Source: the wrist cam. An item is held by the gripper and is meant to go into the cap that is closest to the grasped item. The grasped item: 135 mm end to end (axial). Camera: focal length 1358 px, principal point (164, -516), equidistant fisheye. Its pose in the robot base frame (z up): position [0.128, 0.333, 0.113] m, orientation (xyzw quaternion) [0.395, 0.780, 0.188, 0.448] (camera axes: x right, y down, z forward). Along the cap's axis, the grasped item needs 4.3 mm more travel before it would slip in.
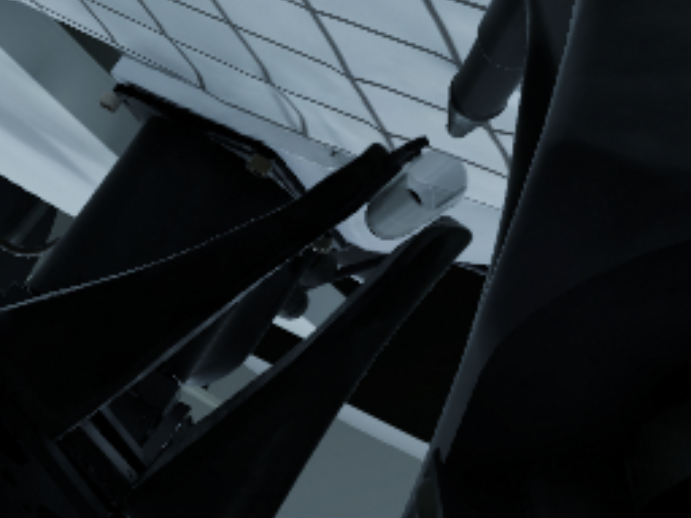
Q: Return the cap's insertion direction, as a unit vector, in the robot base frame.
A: [0.95, 0.32, -0.01]

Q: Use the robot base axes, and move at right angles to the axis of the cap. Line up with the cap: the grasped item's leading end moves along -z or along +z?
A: +z

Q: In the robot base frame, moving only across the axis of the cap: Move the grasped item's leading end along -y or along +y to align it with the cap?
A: +y

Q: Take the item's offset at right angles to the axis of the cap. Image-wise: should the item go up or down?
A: Down

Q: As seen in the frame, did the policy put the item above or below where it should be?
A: Above

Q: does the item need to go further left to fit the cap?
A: yes

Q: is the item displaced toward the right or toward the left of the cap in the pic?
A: toward the right

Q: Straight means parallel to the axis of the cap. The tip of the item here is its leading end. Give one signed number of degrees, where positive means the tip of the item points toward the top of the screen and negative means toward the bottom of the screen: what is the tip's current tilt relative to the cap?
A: -7

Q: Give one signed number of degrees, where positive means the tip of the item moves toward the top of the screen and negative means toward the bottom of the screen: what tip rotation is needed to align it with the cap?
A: 7

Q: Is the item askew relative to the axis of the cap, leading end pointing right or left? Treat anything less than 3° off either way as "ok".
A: ok

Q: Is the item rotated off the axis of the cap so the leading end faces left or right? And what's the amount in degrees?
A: 0°

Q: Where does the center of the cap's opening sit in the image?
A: (436, 180)

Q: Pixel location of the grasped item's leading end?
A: (457, 128)

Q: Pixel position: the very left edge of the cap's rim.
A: (407, 182)

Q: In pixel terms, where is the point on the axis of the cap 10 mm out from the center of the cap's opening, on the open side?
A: (450, 169)

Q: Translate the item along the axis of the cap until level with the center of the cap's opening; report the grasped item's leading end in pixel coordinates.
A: (451, 133)
